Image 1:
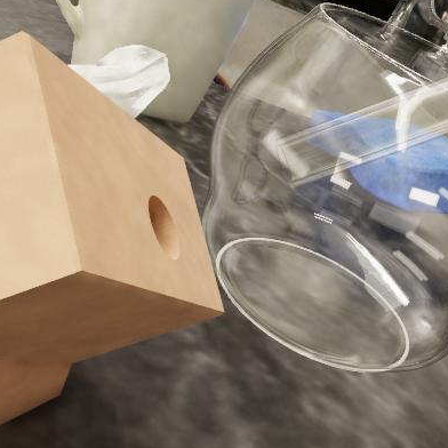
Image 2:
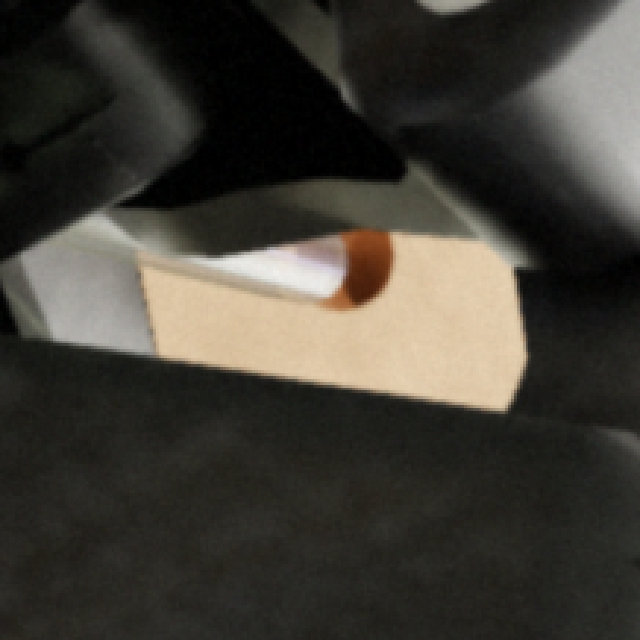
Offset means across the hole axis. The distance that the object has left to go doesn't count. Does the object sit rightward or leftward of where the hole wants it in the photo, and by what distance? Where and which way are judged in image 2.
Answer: Rightward, 3 mm
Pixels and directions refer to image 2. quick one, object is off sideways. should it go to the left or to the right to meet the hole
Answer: to the left
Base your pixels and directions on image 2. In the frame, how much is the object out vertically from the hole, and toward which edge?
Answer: 3 mm, toward the bottom edge
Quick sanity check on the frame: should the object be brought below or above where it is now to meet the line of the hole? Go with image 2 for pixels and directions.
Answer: Above
